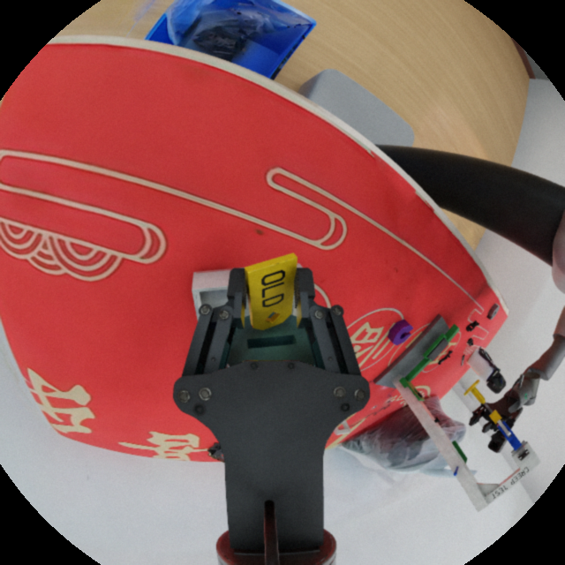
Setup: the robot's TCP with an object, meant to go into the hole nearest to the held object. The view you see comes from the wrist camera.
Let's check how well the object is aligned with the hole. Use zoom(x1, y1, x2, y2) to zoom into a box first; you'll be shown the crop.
zoom(190, 200, 350, 360)
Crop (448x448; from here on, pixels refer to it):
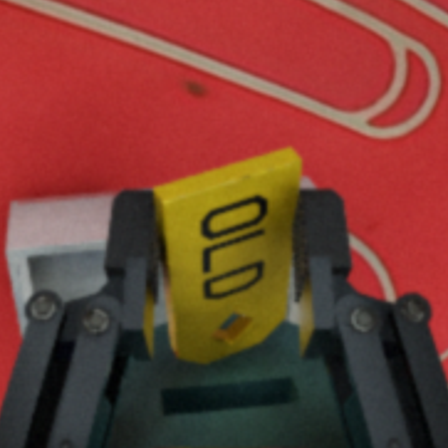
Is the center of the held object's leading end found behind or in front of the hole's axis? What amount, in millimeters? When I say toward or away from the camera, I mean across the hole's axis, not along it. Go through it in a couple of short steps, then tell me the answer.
Leading end at (229, 346), hole at (229, 396)
Gap along the axis ≈ 4.3 mm
Pushed straight in, it lands at (229, 358)
Its miss has a component of 37.4 px away from the viewer
Scale that way ≈ 2.69 px/mm
Offset = 37.4 / 2.69 = 13.9 mm
Answer: Behind, 13.9 mm
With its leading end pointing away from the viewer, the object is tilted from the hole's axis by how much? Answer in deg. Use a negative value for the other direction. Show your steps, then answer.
If it were straight, the object would be seen about 49° from end-on
It's seen about 34° from end-on
Its back end leans 49 - 34 = 15° toward the viewer, so its leading end points away from the viewer
Answer: 15
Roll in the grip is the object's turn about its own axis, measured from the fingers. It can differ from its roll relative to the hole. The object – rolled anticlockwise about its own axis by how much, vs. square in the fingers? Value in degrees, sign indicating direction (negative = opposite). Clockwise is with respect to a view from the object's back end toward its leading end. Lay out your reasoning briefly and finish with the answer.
Across its leading end, its midline runs from (195, 359) to (261, 334)
Square in the fingers, that would run from (192, 346) to (265, 346)
So it's rolled about 25° anticlockwise
Answer: 25
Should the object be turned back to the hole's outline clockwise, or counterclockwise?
clockwise
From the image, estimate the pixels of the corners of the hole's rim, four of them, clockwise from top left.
(160, 389), (292, 376), (300, 401), (162, 415)
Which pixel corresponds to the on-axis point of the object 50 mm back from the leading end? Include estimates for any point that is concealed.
(229, 206)
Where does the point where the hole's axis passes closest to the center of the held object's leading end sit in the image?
(229, 384)
